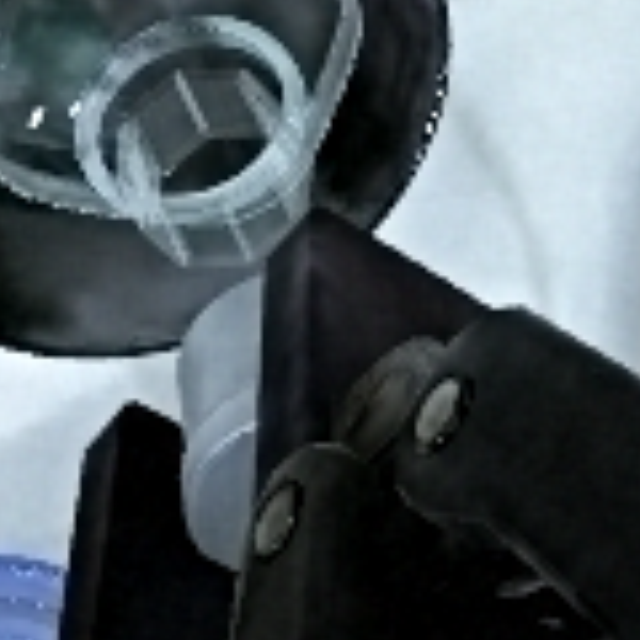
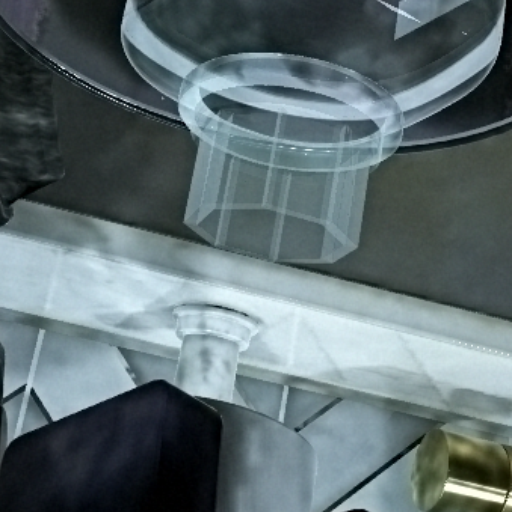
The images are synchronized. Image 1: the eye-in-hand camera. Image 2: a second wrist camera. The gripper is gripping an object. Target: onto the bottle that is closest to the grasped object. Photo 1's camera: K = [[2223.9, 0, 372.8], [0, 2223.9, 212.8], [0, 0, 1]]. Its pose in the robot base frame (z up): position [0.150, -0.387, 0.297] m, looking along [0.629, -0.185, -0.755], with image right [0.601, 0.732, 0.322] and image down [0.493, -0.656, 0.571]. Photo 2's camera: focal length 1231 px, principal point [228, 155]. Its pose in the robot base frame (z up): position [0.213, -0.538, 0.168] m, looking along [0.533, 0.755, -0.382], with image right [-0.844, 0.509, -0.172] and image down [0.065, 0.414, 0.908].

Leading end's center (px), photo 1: [303, 362]
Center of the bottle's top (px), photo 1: [228, 198]
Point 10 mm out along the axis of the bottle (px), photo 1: [257, 257]
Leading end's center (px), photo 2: [199, 443]
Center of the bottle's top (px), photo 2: [269, 235]
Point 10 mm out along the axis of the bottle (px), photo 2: [253, 328]
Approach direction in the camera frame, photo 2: [0.17, -0.91, 0.38]
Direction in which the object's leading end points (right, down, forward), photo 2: [0.16, -0.81, 0.57]
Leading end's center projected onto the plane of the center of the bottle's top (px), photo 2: [238, 230]
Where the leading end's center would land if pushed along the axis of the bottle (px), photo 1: [236, 223]

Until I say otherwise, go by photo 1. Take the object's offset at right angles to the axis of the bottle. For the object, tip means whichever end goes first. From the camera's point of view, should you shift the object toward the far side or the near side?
The near side

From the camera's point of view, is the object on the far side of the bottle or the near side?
The far side

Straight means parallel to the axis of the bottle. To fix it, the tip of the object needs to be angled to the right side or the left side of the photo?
It needs to be angled to the left side.
